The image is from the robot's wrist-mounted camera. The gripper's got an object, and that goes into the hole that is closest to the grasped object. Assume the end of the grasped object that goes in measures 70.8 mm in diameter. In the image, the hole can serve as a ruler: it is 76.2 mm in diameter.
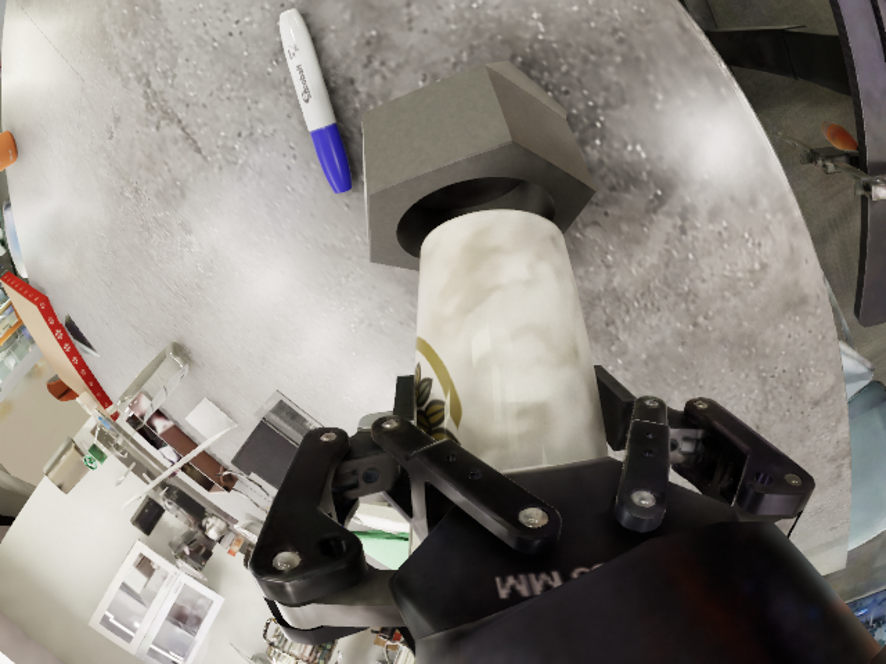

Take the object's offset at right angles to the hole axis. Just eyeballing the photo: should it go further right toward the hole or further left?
It should go further left.
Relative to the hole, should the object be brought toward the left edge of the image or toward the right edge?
It should be brought toward the left edge.
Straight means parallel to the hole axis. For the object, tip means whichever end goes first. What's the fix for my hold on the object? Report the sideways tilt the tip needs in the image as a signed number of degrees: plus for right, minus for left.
-5.9°
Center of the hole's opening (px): [477, 227]
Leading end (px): [491, 244]
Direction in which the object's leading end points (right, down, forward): [-0.05, -0.96, 0.26]
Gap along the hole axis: 10.8 mm
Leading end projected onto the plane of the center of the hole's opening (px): [487, 224]
